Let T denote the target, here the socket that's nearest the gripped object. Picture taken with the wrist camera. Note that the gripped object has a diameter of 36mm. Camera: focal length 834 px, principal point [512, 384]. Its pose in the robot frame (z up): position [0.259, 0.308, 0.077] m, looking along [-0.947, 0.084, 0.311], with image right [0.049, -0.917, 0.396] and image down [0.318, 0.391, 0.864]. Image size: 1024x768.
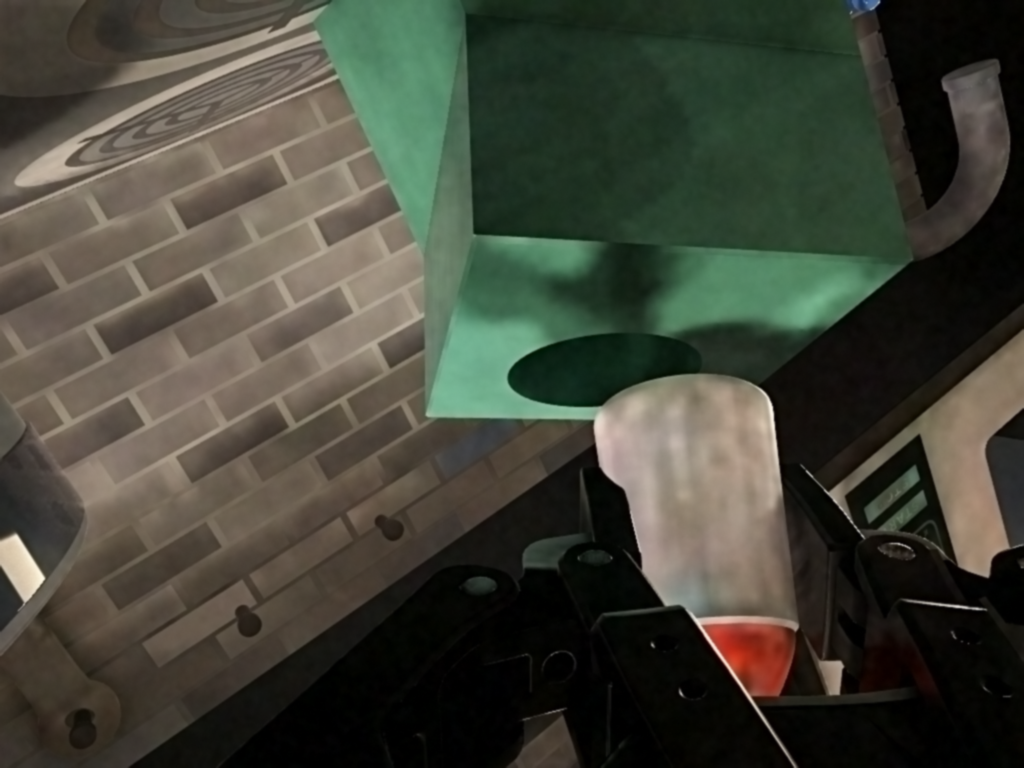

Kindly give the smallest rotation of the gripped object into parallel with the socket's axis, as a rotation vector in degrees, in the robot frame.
[1, -5, 1]

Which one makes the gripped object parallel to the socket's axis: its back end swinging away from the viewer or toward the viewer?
Away

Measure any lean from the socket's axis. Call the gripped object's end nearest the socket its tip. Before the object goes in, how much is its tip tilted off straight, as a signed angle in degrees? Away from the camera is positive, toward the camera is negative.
+5.2°

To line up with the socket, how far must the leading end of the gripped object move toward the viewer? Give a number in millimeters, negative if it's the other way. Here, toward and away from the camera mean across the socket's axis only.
9.5

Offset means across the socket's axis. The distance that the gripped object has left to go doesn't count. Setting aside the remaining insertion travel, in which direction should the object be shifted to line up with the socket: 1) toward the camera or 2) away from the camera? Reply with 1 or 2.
1

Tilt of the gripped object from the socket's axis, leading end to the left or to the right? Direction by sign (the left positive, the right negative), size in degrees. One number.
-0.3

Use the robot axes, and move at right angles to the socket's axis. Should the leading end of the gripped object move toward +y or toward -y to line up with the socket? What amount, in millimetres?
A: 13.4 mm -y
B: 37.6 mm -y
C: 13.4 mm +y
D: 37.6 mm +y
C

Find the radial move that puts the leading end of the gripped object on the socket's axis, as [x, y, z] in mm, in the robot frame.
[4.8, 13.4, -9.8]

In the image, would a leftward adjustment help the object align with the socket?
Yes

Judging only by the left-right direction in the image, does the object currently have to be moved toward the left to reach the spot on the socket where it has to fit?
Yes

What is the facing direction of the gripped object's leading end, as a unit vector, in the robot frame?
[-0.71, -0.29, -0.65]

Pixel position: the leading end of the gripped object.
[680, 409]

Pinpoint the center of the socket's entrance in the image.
[604, 373]

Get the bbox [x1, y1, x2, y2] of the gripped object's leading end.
[594, 369, 768, 442]

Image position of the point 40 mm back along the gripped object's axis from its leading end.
[705, 605]

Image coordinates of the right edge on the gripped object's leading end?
[768, 400]

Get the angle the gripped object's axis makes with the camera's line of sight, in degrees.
66.1°

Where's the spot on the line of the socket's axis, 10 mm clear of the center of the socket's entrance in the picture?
[608, 421]

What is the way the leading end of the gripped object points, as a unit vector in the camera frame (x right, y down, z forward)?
[-0.03, -0.89, 0.45]

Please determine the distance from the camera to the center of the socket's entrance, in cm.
16.8 cm

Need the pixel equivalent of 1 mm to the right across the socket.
5.0

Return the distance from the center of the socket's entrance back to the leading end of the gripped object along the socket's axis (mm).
5.9 mm

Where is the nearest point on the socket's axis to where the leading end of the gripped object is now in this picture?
[606, 401]

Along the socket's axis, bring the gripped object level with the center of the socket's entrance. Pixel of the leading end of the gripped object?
[676, 382]

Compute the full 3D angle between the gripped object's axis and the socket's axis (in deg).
5.2°
